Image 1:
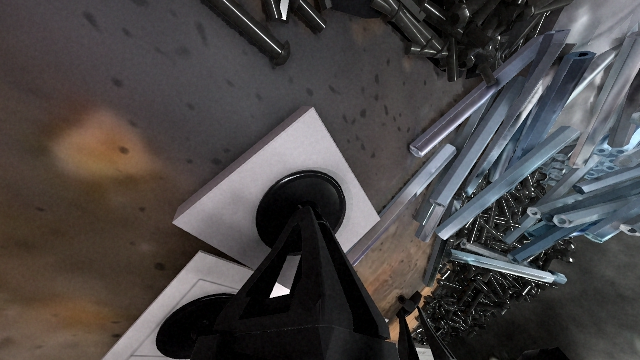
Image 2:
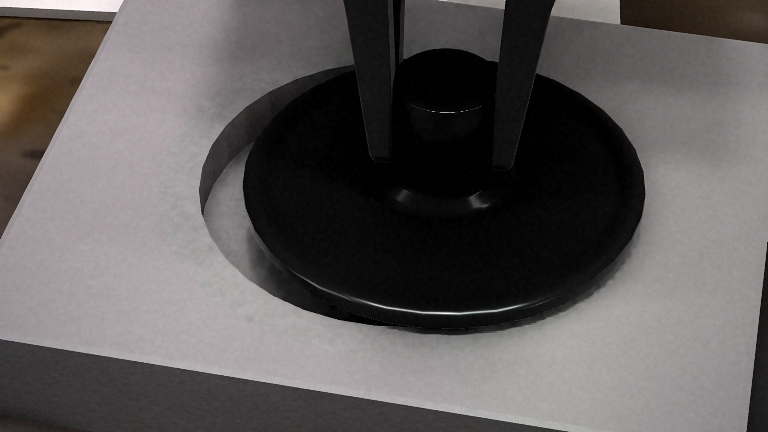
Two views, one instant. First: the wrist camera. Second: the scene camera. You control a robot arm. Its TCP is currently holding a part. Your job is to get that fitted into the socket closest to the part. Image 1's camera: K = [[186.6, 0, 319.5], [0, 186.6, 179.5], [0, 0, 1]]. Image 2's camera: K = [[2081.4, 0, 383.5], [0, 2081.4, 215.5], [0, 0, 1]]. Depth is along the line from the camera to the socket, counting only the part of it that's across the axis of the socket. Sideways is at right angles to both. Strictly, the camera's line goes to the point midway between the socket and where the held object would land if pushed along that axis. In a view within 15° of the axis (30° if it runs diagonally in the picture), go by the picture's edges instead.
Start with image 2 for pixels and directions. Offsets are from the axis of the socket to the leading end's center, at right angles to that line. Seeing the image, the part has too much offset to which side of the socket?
The right
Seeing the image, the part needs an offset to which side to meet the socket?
The left
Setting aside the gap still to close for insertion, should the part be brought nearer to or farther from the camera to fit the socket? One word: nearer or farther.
farther
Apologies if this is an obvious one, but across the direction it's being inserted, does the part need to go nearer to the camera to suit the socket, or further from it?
further
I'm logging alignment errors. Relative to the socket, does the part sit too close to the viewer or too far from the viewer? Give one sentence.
It sits too close to the viewer.
